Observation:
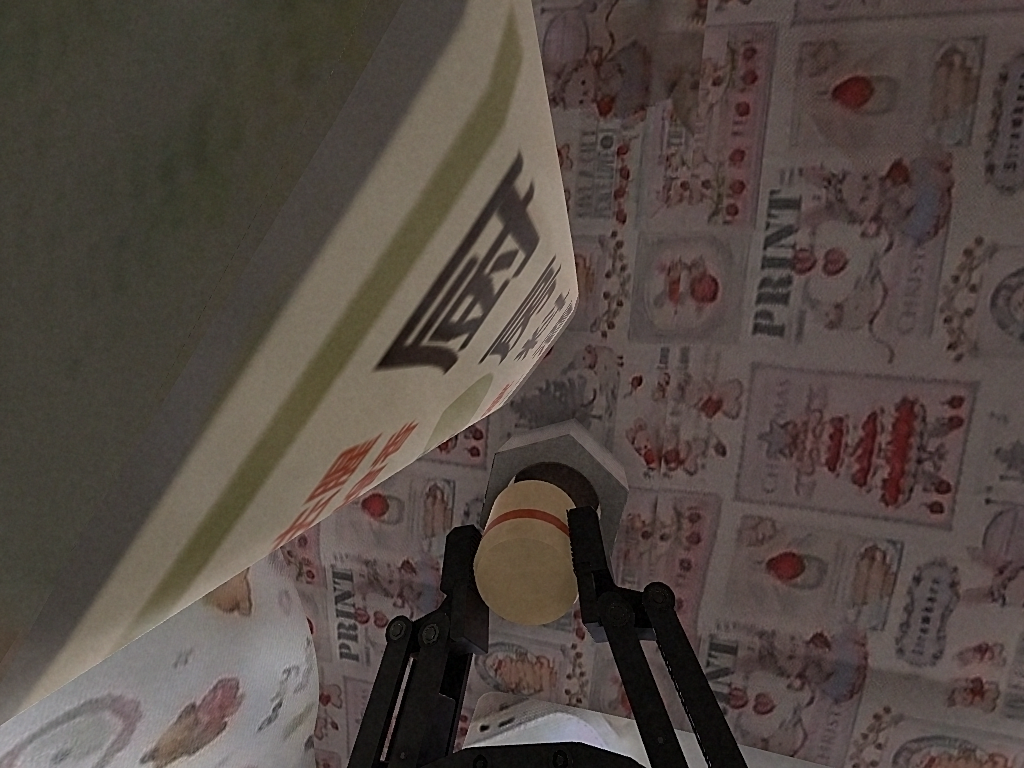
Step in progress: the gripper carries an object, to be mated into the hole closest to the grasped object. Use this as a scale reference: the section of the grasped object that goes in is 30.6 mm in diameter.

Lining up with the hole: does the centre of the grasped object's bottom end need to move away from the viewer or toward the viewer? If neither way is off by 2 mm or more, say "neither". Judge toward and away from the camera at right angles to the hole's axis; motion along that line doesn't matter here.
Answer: toward

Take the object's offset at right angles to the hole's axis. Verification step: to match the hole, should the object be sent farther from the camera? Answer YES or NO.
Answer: NO

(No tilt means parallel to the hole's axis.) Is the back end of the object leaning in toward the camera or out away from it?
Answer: away

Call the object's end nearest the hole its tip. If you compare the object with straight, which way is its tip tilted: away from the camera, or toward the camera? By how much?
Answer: Toward the camera, 9 degrees

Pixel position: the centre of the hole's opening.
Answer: (550, 509)

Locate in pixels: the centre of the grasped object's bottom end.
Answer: (534, 519)

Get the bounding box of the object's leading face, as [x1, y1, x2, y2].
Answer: [491, 480, 578, 557]

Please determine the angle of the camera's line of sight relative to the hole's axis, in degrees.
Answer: 21 degrees

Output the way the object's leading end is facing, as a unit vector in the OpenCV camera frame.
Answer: [0.13, -0.25, 0.96]

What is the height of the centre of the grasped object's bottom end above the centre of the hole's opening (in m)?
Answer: 0.0031 m

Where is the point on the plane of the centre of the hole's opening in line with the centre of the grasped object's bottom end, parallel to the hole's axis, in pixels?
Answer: (535, 516)

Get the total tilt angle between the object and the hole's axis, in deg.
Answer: 11 degrees
